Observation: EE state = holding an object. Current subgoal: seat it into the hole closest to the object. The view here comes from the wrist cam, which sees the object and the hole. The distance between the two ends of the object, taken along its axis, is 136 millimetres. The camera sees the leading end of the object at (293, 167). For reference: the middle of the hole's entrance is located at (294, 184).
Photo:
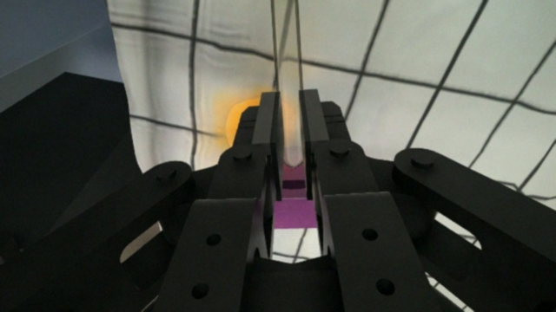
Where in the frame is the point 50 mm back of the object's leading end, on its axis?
(286, 41)
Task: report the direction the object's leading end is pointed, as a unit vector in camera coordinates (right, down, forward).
[0.07, 0.92, 0.40]
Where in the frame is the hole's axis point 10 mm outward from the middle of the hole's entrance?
(293, 167)
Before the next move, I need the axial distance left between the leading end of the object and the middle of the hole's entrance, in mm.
14 mm
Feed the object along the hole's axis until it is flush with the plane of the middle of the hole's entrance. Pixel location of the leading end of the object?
(295, 192)
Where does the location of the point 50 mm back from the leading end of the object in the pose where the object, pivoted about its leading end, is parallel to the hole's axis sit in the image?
(288, 47)
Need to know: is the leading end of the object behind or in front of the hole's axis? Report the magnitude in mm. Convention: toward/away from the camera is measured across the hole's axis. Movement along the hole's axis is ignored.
In front, 5 mm
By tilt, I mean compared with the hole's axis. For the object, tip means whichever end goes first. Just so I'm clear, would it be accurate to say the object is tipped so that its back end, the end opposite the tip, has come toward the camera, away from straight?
No
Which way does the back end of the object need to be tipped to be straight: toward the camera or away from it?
The back end needs to be tipped toward the camera.
